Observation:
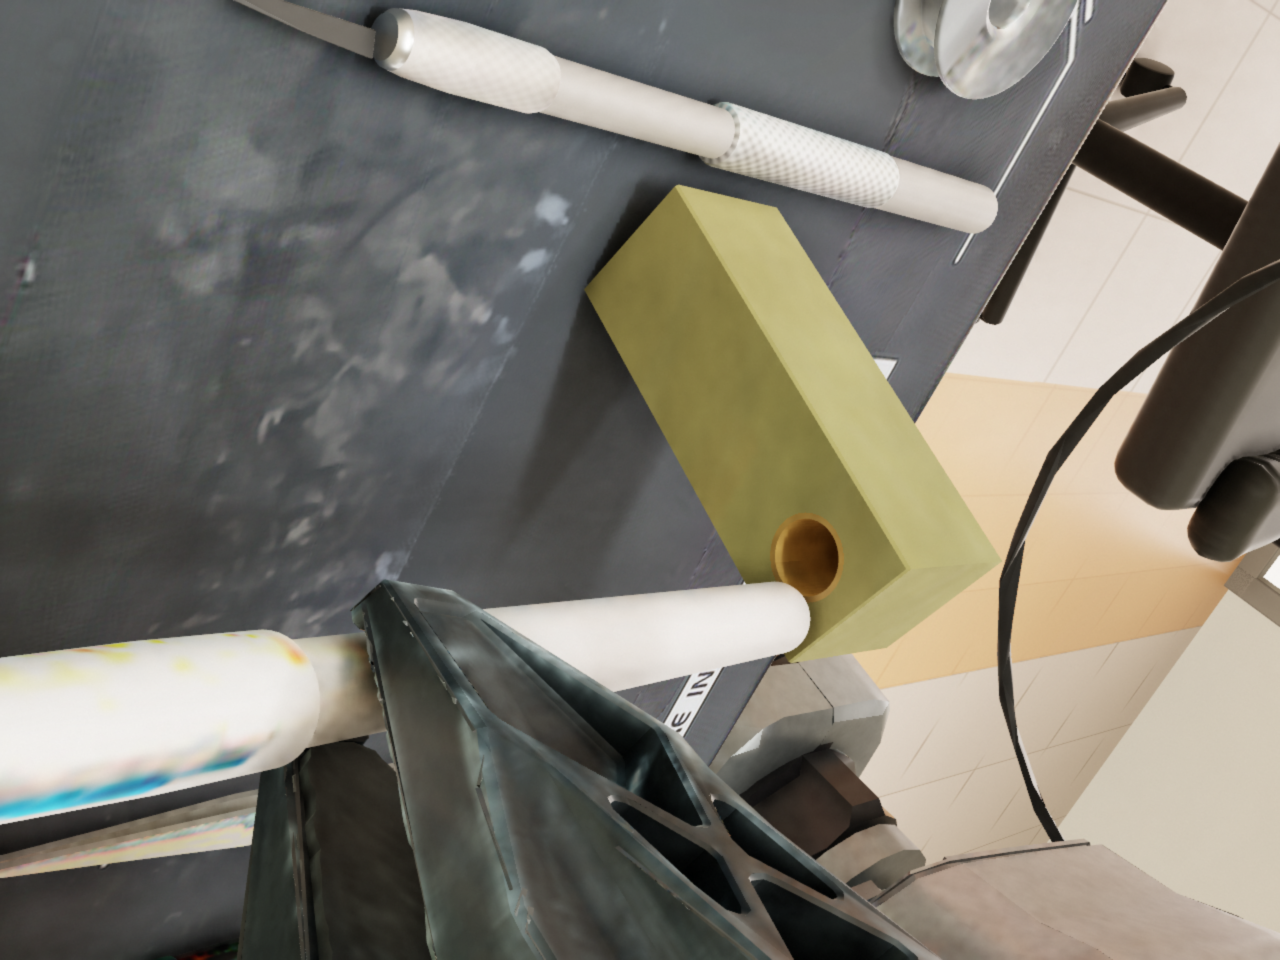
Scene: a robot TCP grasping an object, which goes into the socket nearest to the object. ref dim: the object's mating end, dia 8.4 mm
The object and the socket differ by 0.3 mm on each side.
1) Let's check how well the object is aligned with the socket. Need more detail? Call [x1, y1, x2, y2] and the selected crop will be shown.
[540, 460, 920, 840]
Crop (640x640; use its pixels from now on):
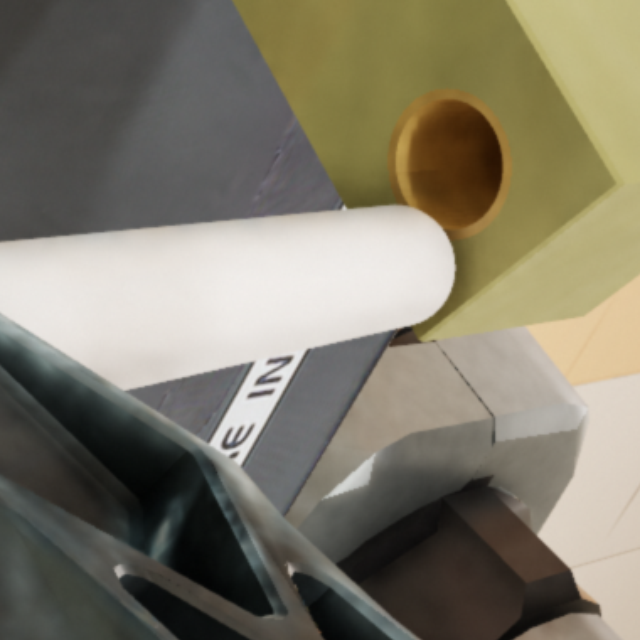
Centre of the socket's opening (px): x=448, y=164
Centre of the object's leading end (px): x=398, y=265
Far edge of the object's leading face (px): x=342, y=270
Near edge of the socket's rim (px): x=502, y=158
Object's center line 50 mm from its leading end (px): x=54, y=320
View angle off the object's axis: 20.6°
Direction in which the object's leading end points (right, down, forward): [0.43, 0.03, 0.90]
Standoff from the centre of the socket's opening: 2 mm
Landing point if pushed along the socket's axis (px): x=417, y=263
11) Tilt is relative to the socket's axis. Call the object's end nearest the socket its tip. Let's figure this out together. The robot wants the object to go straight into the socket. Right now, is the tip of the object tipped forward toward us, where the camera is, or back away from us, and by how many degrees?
Back away from us, 16.7 degrees.
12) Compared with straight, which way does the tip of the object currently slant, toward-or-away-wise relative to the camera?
Away from the camera
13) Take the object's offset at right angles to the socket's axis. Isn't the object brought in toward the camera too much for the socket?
No
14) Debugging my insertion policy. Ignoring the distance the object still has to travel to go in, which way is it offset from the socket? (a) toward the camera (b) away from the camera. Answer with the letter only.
b
